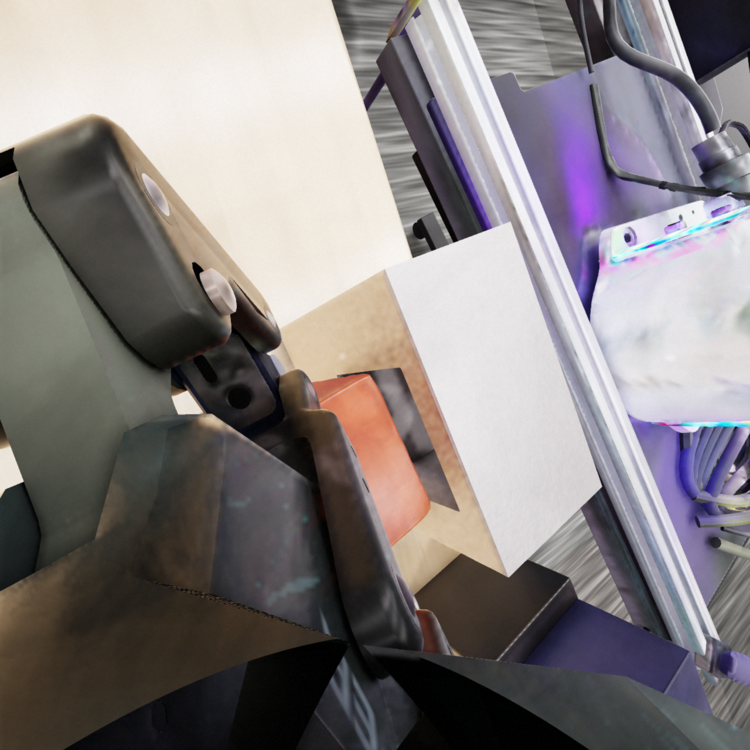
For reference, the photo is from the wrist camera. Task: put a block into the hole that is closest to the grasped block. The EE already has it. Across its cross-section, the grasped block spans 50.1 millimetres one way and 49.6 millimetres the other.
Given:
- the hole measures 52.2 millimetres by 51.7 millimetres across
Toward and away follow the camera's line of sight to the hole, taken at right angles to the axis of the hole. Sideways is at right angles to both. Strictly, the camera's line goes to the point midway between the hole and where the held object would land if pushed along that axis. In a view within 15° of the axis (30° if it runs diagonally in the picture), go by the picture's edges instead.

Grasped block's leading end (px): (364, 438)
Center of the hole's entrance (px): (390, 435)
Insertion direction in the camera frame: [0.80, -0.41, 0.45]
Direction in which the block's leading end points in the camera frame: [0.74, -0.43, 0.51]
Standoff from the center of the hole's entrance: 9 mm
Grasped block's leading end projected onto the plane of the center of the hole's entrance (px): (385, 426)

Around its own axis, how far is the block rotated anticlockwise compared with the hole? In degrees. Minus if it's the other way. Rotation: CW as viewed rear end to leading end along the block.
0

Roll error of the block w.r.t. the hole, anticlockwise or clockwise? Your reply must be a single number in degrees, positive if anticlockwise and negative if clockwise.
0

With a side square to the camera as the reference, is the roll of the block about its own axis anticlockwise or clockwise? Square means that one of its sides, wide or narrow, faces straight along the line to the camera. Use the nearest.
Clockwise

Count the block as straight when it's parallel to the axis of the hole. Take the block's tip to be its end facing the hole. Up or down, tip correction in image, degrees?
Down 3°

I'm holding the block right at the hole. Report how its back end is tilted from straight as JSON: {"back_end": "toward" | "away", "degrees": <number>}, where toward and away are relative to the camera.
{"back_end": "toward", "degrees": 4}

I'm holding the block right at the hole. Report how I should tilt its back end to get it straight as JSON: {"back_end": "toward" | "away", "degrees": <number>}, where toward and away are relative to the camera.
{"back_end": "away", "degrees": 4}

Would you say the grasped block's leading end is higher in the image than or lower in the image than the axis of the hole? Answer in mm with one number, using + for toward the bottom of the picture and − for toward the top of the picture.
-4

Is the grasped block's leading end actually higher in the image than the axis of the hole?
Yes
